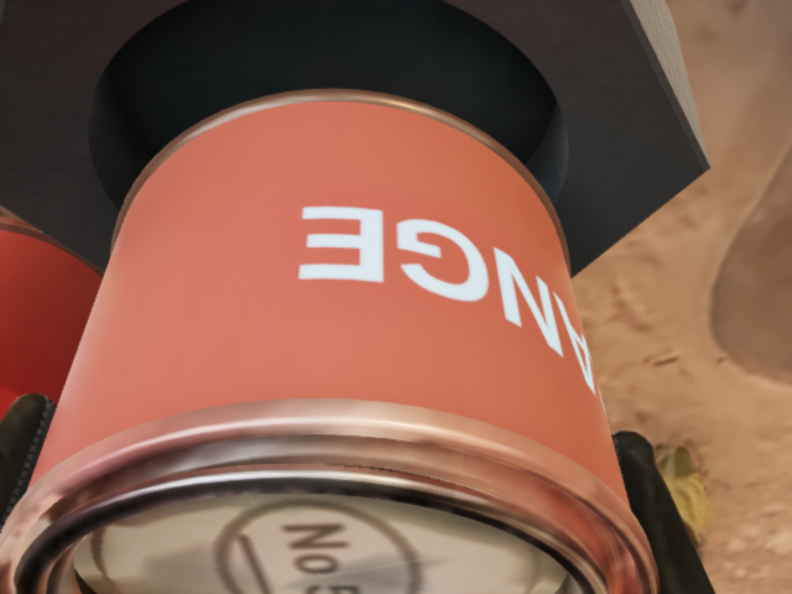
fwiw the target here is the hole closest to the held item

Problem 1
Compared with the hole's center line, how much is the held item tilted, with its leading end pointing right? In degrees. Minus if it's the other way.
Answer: 1
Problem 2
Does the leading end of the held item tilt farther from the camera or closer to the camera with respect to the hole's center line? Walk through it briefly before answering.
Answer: If it were straight, the held item would be seen about 57° from end-on
It's seen about 41° from end-on
Its tail end leans 57 - 41 = 16° closer to the camera, so its leading end points farther from the camera
=> farther
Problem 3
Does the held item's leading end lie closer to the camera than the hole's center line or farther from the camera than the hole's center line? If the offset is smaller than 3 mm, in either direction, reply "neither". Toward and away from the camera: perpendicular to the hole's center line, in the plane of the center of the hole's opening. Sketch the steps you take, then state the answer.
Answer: Leading end at (342, 292), hole at (331, 177)
Gap along the axis ≈ 19.7 mm
Pushed straight in, it lands at (346, 205)
Its miss has a component of 27.8 px farther from the camera
Scale that way ≈ 3.47 px/mm
Offset = 27.8 / 3.47 = 8.0 mm
=> farther
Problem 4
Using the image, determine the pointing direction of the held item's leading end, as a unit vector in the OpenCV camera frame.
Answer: [0.00, -0.66, 0.75]
